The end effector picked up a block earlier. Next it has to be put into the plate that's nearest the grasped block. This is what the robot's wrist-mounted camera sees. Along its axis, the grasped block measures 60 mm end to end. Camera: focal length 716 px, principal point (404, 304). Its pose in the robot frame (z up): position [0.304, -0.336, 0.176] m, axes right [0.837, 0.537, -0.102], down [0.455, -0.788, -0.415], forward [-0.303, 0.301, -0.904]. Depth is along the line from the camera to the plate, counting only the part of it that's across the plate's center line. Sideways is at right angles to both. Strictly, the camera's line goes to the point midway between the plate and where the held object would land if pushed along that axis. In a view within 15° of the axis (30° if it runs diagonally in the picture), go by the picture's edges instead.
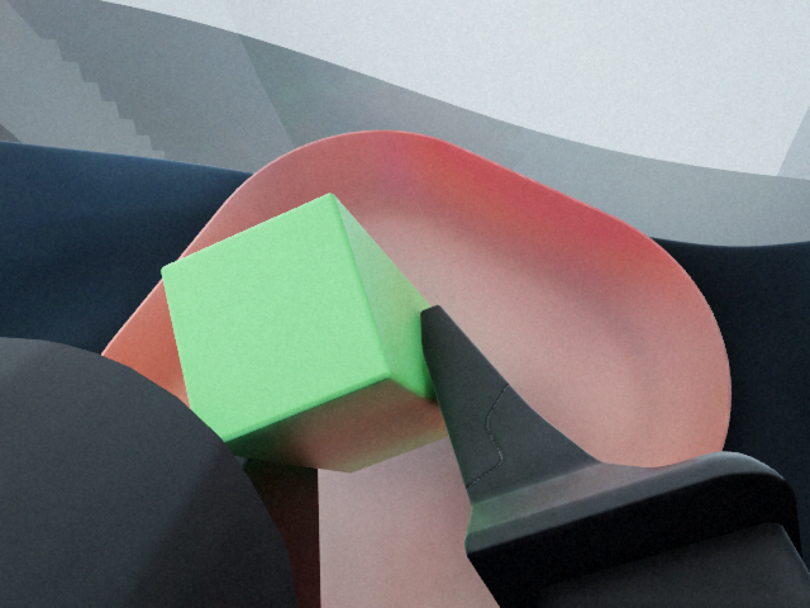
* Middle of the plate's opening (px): (389, 397)
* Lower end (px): (390, 387)
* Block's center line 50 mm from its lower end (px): (295, 333)
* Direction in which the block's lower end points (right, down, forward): [0.27, 0.27, 0.93]
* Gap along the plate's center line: 7.5 mm
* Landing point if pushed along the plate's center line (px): (394, 397)
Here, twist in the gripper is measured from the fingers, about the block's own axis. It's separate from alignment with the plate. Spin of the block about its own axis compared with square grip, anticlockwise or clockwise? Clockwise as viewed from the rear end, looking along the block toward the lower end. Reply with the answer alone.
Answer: Anticlockwise
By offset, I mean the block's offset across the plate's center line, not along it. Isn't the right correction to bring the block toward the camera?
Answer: No
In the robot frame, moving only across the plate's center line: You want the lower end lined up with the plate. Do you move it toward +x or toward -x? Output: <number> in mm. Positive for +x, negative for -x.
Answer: -1.2
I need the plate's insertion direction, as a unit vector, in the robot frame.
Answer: [0.00, 0.00, -1.00]
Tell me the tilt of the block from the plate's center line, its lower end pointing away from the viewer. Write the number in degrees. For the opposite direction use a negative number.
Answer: 4
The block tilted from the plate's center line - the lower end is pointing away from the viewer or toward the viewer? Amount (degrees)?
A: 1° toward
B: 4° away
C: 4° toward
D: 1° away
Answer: B
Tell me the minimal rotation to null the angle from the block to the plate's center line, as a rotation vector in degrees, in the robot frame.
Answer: [-12, 4, 0]
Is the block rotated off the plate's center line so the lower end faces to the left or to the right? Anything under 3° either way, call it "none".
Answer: Right
